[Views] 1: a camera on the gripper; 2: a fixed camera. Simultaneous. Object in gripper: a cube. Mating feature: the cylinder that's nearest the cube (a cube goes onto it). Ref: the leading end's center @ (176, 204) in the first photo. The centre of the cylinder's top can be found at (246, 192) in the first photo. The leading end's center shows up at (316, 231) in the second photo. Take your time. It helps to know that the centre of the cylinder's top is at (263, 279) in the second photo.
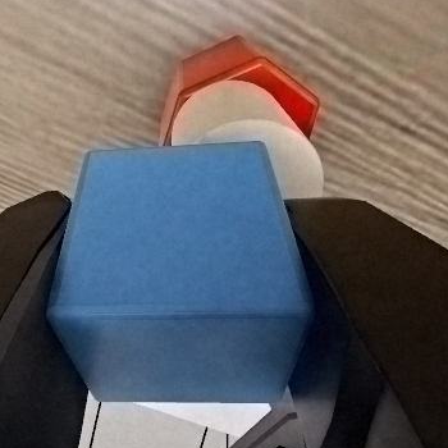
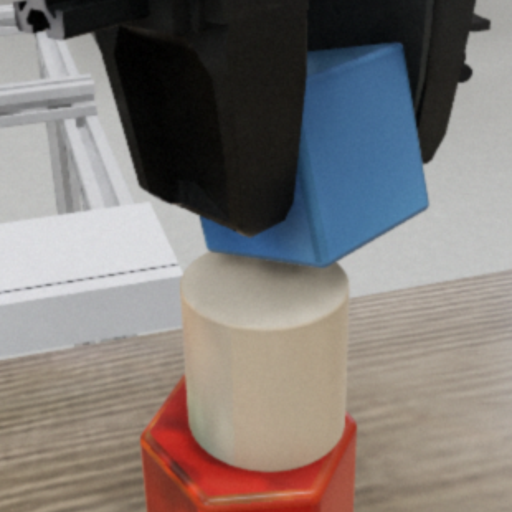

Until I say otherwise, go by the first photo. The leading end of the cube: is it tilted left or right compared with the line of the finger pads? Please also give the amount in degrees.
0°
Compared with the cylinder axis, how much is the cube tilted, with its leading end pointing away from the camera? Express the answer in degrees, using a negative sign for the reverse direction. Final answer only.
-14
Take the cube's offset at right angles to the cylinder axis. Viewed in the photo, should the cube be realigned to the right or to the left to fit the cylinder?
Right
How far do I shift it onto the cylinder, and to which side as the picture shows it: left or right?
13.0 mm to the right
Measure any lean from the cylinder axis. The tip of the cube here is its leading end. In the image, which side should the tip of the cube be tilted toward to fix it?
Left
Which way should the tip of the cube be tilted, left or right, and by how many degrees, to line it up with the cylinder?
Left, 2 degrees
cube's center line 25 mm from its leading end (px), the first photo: (180, 333)
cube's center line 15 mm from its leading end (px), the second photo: (300, 150)
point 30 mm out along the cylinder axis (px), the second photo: (260, 114)
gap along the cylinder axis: 4.3 mm
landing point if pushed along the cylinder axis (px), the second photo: (316, 252)
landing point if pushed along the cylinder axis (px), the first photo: (176, 193)
